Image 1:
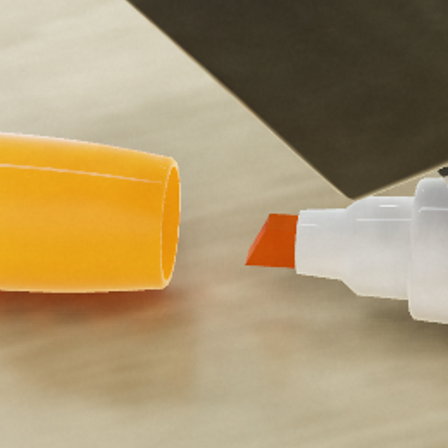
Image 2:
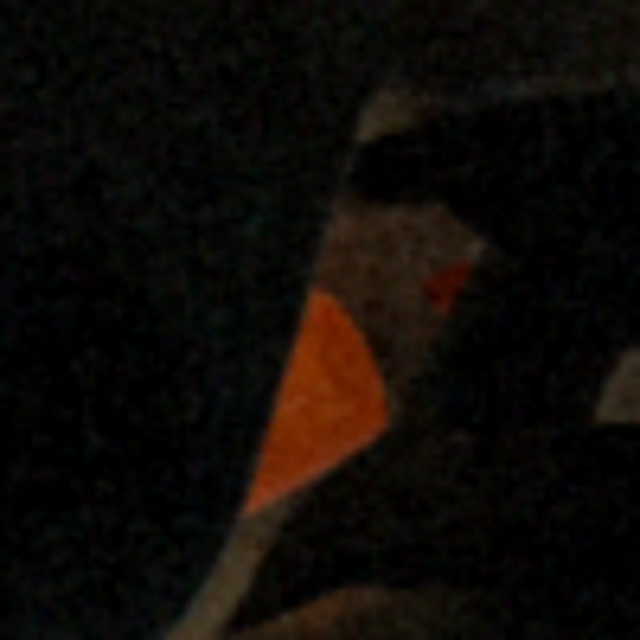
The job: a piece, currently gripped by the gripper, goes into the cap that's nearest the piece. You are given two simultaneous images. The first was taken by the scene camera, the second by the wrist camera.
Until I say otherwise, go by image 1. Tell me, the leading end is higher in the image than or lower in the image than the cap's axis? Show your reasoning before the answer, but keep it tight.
Leading end at [246, 246], cap at [170, 223]
Gap along the axis ≈ 8.7 mm
Pushed straight in, it lands at [171, 240]
Its miss has a component of 17.5 px toward the bottom of the picture
Scale that way ≈ 8.79 px/mm
Offset = 17.5 / 8.79 = 2.0 mm
So: Lower
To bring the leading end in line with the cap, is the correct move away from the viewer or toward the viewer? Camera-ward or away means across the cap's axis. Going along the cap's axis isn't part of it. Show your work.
Image 1: leading end at [246, 246], cap at [170, 223]
Image 2: leading end at [427, 304], cap at [347, 361]
Let g be the gap along the axis, d the offset away from image 1's camera, and s the offset downward in image 1
s ≈ 2.0 mm
In image 1 it looks 8.9 mm out along the axis: 0.99 g + 0.15 d = 8.9
In image 2 it looks -1.7 mm across the axis (down is positive): -1.0 d + 0.03 s = -1.7
Solving: g = 8.7 mm, d = 1.8 mm
So: Toward
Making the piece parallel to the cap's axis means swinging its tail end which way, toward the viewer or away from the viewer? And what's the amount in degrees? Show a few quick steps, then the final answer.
Leading end at [246, 246]
10 mm back along its center line: [334, 251]
If it were straight, that would be at [334, 252]
The difference has a component of 0.0 px away from the viewer
At about 0.91 px/mm, that's 0.0 / 0.91 = 0.0 mm
Its tail end leans asin(0.0 / 10) = 0° that way
So: 0°
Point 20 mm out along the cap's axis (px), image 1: [345, 235]
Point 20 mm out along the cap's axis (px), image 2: [540, 270]
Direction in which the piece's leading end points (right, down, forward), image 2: [-0.89, 0.42, 0.19]
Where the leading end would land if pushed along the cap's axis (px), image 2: [346, 342]
